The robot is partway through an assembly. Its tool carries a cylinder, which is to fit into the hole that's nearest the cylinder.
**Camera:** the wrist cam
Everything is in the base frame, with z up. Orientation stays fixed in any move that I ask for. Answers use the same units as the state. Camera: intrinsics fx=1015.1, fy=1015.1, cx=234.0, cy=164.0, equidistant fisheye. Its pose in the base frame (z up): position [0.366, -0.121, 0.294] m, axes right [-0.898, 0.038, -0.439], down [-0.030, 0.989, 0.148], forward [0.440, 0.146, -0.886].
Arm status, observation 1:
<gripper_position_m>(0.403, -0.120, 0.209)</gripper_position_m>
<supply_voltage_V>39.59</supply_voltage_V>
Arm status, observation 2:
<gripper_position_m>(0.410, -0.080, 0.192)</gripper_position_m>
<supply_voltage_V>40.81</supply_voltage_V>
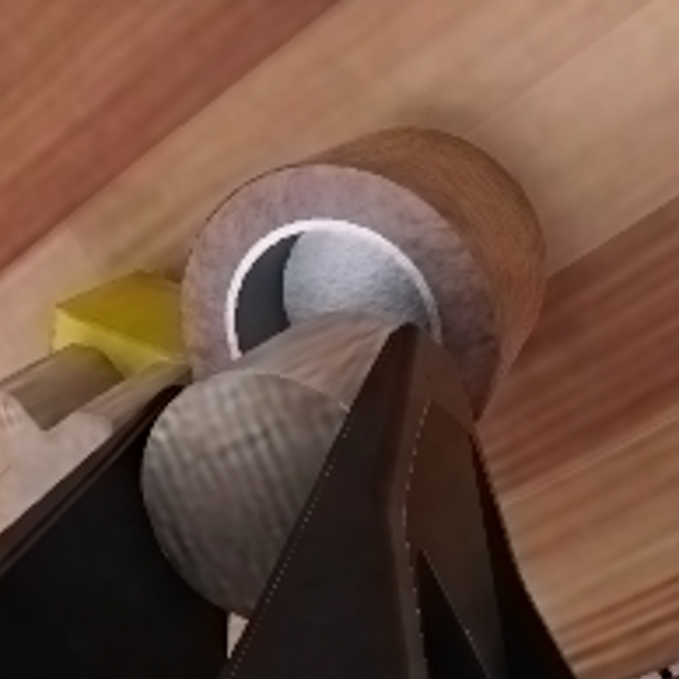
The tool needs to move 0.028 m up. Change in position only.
(0.000, 0.000, 0.028)
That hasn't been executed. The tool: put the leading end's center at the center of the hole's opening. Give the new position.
(0.419, -0.086, 0.178)
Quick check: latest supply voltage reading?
40.81 V
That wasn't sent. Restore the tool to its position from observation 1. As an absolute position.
(0.403, -0.120, 0.209)
